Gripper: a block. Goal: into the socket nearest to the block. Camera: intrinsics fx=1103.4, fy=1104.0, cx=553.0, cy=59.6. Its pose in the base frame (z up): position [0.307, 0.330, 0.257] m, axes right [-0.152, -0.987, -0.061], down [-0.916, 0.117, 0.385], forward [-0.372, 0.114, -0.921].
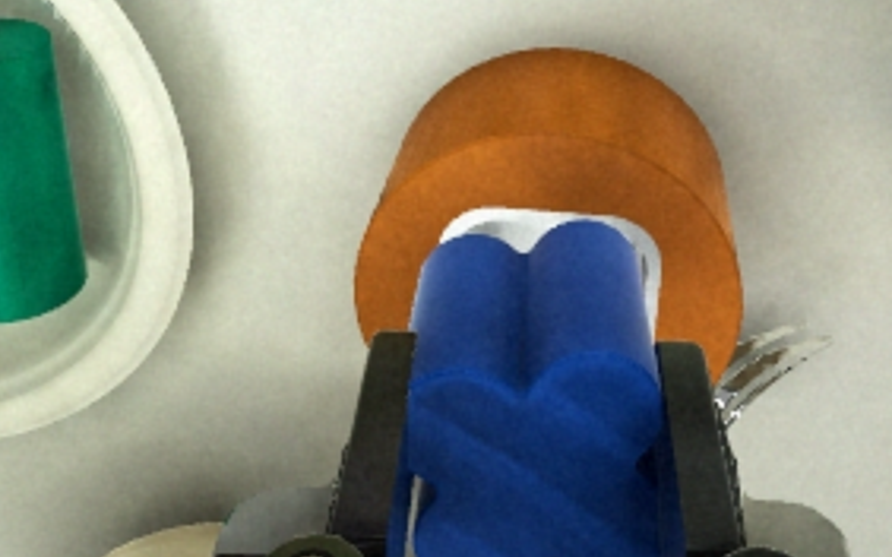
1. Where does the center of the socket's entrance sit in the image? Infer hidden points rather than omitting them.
(546, 307)
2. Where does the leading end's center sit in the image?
(536, 323)
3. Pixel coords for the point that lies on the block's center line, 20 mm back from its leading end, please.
(535, 395)
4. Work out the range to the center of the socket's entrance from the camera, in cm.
21.9 cm
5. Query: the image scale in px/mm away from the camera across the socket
4.3
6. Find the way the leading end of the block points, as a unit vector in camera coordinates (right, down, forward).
[-0.01, -0.30, 0.95]
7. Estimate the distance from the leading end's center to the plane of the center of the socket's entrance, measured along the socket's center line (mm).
27.3
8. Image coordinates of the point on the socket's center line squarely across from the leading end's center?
(535, 402)
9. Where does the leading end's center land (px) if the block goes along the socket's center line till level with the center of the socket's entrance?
(547, 235)
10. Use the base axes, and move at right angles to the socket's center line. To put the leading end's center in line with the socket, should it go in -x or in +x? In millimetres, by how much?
16.0 mm -x
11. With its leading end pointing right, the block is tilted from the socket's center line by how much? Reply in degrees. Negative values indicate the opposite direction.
-3
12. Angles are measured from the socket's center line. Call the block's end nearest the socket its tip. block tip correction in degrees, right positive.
3
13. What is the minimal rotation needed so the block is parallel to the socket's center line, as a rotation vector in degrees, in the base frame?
[-5, -4, 0]
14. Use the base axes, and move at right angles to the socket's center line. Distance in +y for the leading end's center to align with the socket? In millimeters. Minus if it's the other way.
2.7
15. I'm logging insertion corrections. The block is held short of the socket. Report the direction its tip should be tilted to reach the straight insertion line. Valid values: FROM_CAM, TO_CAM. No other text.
TO_CAM
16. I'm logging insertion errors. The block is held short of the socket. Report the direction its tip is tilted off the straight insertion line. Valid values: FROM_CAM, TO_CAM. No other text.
FROM_CAM
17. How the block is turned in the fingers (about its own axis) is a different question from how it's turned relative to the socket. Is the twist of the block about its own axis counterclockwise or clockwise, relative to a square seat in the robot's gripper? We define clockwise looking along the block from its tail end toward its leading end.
Counterclockwise
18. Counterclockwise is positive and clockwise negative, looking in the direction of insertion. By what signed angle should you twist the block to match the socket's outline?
-11°
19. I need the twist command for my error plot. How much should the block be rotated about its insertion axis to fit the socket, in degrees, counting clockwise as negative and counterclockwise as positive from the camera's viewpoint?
-11°
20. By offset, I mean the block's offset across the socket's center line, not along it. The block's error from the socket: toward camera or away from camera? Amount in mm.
Toward camera, 16.1 mm.
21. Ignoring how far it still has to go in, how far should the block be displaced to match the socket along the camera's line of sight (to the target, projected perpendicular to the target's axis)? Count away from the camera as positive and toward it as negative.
+16.1 mm
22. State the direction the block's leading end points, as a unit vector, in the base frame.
[-0.08, 0.08, -0.99]
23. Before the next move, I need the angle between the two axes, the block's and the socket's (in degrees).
7
